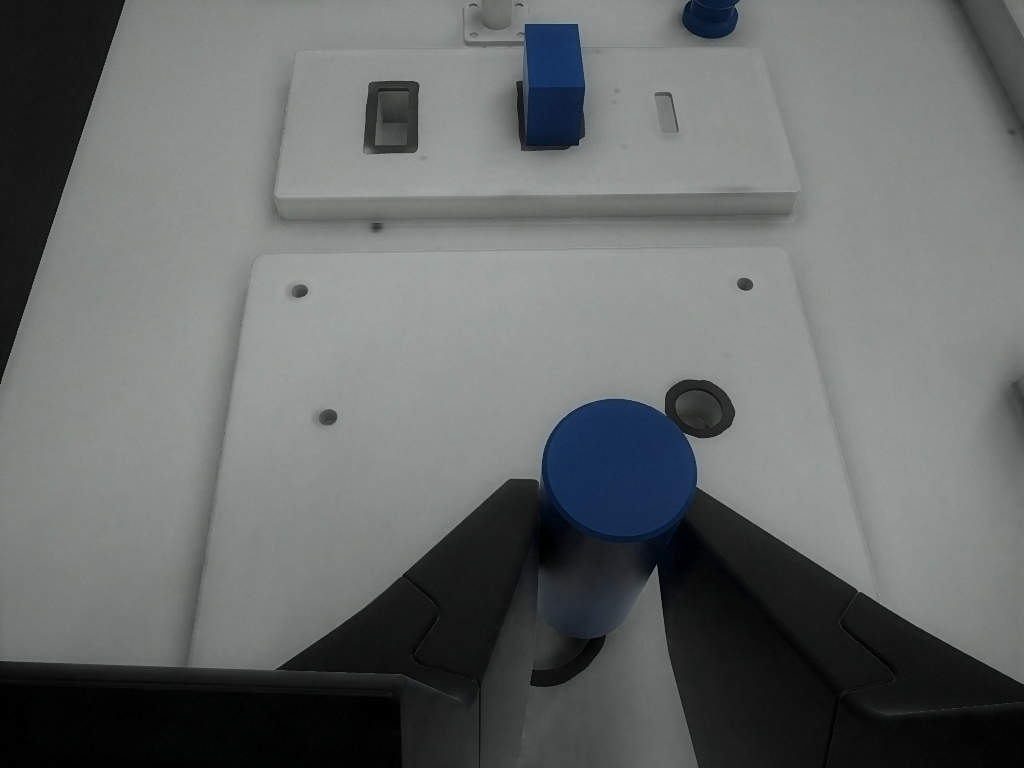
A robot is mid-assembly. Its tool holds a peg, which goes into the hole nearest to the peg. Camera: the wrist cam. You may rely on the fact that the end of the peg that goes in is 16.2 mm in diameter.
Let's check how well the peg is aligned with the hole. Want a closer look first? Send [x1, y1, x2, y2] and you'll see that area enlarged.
[340, 330, 770, 760]
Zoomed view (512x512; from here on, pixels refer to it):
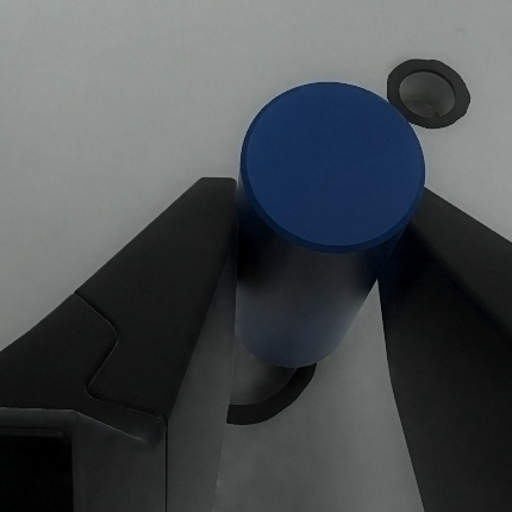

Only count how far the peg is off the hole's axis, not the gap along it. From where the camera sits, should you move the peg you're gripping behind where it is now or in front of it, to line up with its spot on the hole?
In front

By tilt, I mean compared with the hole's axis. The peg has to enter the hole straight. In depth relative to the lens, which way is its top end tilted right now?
Toward the lens

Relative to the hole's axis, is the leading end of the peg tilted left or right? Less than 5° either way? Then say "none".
none

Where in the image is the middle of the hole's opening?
(238, 340)

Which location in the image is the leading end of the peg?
(289, 305)

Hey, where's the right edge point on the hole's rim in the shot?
(301, 356)

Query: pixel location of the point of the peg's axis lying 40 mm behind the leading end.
(320, 199)

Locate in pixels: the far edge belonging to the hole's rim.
(252, 280)

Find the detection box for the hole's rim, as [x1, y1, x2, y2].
[175, 279, 301, 404]

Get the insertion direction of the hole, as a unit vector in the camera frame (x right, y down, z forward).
[-0.02, 0.52, 0.85]

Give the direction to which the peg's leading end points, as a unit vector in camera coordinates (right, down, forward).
[0.00, 0.46, 0.89]

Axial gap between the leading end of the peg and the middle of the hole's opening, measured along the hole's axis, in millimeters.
7.5 mm

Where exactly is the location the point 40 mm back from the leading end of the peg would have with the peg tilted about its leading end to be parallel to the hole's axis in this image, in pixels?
(326, 172)

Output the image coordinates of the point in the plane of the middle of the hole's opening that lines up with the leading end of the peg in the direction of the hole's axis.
(284, 322)

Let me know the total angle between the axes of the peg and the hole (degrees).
4°
